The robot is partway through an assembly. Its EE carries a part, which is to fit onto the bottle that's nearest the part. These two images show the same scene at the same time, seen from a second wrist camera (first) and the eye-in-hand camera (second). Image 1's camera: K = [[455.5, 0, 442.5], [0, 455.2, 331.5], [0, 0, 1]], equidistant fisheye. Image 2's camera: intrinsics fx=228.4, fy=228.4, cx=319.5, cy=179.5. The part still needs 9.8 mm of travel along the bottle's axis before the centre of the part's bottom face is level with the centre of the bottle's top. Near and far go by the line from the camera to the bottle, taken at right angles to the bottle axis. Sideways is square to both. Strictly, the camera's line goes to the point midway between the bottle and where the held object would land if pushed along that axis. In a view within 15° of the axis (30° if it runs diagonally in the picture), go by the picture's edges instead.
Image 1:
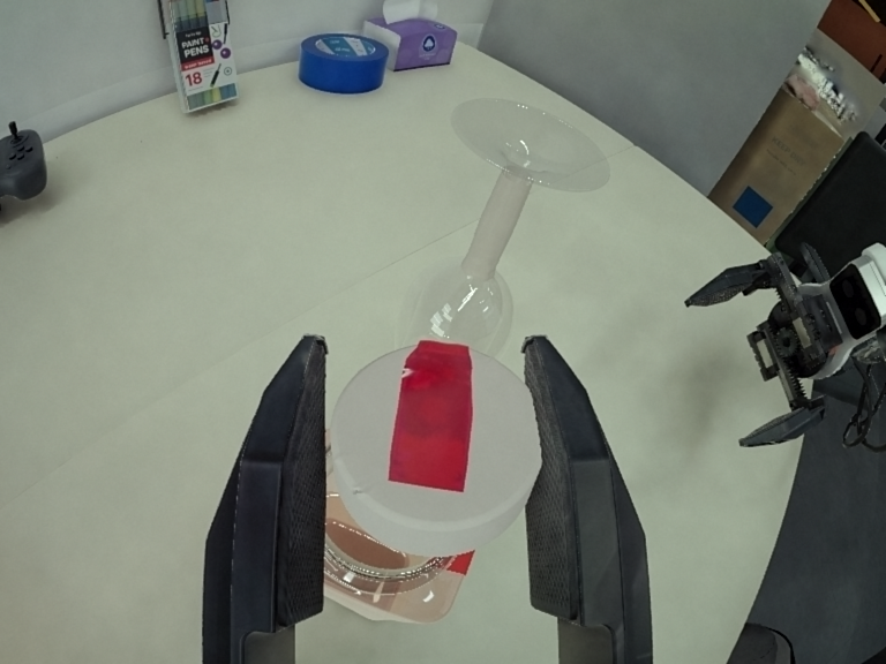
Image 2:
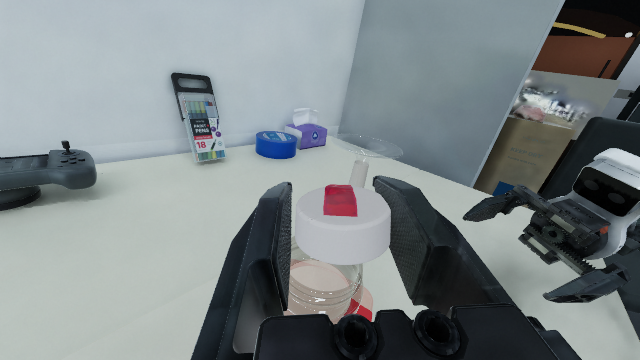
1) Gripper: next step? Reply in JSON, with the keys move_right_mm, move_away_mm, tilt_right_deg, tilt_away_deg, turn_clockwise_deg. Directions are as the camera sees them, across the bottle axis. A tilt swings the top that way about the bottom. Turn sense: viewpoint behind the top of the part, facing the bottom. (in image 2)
{"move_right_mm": -6.0, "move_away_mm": -6.8, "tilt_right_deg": 11, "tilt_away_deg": -2, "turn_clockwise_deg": 0}
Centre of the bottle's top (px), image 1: (390, 494)
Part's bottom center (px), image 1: (435, 459)
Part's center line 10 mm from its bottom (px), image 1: (437, 436)
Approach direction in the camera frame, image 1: [-0.24, 0.58, 0.78]
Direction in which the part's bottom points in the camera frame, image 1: [-0.06, 0.66, 0.75]
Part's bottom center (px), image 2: (342, 232)
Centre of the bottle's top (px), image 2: (322, 257)
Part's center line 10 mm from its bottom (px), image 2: (342, 211)
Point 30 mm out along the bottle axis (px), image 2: (334, 195)
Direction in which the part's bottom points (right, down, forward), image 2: [0.02, 0.93, 0.35]
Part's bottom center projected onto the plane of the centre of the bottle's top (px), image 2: (337, 250)
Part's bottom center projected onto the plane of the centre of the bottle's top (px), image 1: (425, 474)
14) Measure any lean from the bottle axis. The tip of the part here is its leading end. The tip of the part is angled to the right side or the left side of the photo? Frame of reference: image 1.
It is angled to the right side.
